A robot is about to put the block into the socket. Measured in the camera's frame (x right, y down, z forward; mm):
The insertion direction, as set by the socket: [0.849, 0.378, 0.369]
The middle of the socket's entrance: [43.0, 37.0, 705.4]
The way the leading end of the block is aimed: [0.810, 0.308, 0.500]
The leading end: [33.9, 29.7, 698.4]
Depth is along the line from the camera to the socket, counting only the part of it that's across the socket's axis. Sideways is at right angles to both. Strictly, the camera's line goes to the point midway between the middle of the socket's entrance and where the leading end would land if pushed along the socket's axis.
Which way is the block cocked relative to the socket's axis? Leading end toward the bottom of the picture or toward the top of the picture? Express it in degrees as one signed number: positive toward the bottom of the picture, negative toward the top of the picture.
-3.0

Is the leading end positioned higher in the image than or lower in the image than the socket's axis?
Higher

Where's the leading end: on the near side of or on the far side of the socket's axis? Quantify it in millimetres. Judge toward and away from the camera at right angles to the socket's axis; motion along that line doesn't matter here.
Near side, 2 mm

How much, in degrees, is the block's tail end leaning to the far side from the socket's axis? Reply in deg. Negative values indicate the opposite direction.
-8.3
